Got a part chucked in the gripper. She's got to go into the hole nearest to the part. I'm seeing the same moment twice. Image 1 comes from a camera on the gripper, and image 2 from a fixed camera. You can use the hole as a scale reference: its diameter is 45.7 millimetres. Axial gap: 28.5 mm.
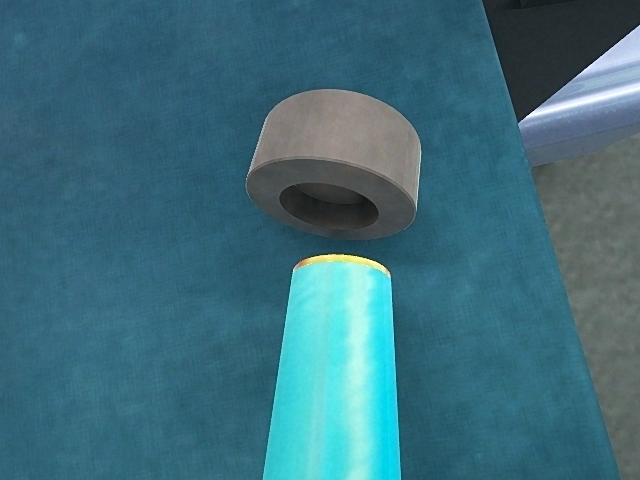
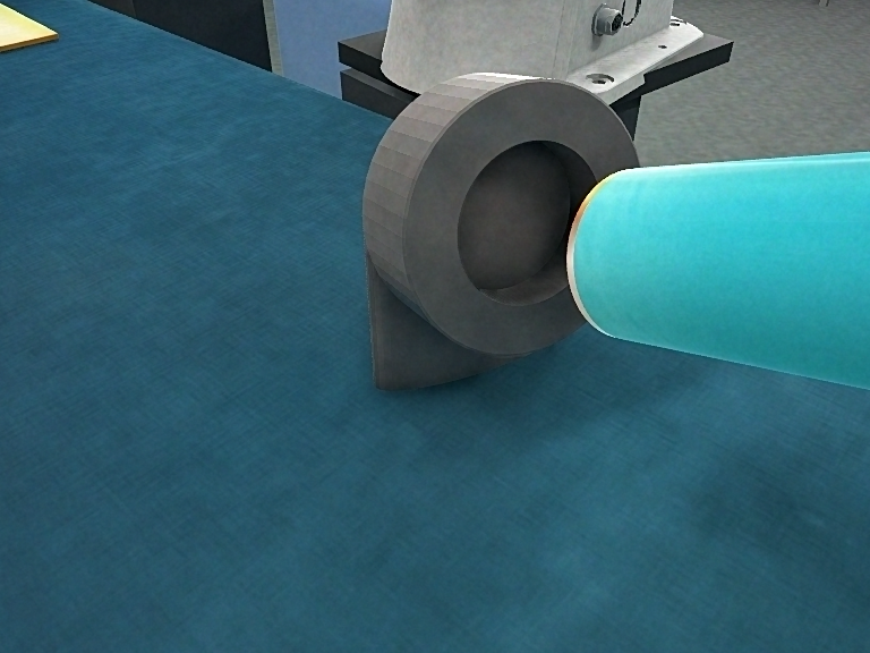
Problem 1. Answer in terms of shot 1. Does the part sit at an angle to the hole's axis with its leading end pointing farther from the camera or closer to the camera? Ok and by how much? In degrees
11 degrees farther
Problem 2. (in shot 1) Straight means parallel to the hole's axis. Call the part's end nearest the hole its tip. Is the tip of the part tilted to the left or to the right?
The tip is tilted to the left.
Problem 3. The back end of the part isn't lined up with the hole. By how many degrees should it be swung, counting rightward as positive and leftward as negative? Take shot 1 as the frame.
-6°
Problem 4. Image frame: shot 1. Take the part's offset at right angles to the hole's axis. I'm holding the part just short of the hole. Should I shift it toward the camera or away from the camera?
I should shift it toward the camera.
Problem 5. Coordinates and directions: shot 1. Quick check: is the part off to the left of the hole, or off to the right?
It's off to the right.
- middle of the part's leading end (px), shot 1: (340, 275)
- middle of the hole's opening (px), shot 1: (328, 209)
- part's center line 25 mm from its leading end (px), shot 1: (338, 335)
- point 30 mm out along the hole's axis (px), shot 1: (315, 273)
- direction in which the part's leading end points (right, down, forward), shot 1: [0.08, -0.86, 0.49]
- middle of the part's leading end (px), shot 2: (631, 254)
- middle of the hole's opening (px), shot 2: (532, 226)
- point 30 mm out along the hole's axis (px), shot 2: (599, 253)
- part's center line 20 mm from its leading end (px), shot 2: (695, 259)
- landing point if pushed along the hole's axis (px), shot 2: (565, 228)
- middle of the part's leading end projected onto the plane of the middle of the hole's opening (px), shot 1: (350, 216)
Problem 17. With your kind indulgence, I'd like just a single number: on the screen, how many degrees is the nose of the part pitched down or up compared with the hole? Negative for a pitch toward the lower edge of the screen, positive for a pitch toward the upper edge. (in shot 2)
-12°
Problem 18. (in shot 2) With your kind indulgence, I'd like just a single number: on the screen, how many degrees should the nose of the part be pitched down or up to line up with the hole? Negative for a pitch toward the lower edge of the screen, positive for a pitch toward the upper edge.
+12°
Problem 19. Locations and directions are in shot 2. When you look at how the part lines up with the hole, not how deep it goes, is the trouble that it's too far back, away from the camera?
Yes
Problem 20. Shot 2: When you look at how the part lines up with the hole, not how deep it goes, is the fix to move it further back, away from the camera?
No
